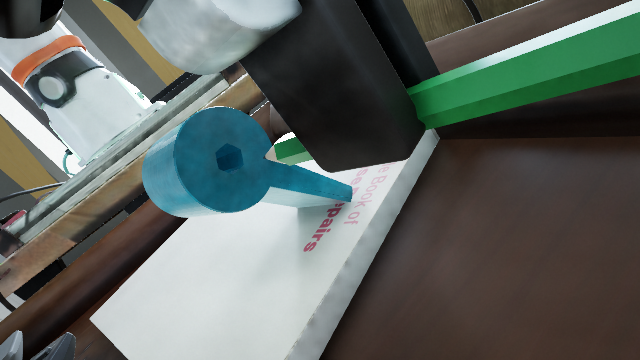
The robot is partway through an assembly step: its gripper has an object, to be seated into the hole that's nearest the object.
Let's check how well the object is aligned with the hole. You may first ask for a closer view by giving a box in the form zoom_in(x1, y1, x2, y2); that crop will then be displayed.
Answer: zoom_in(160, 90, 320, 250)
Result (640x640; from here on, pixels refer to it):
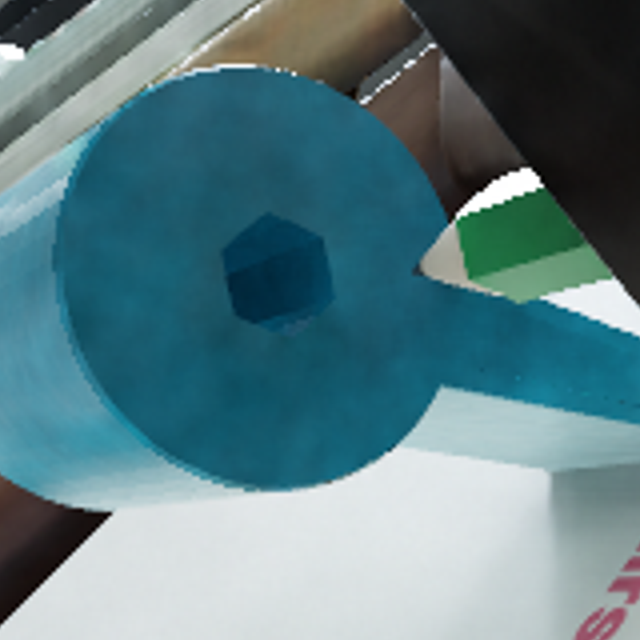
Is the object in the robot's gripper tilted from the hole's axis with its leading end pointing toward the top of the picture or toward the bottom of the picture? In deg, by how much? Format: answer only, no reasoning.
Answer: 0 deg
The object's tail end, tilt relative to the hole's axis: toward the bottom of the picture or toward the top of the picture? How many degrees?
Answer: 0 deg
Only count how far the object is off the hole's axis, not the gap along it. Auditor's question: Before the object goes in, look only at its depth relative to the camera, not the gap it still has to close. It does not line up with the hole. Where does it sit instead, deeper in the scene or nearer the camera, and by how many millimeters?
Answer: Deeper in the scene, 6.0 mm
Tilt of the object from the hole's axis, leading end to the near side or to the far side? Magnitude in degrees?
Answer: 0 deg
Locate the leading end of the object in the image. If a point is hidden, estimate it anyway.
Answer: (414, 271)
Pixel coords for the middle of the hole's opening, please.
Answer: (279, 275)
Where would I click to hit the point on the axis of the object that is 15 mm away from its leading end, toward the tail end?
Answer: (538, 231)
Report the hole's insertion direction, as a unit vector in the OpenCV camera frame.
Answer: [-0.63, 0.12, 0.77]
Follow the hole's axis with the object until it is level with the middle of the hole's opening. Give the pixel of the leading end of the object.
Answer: (365, 287)
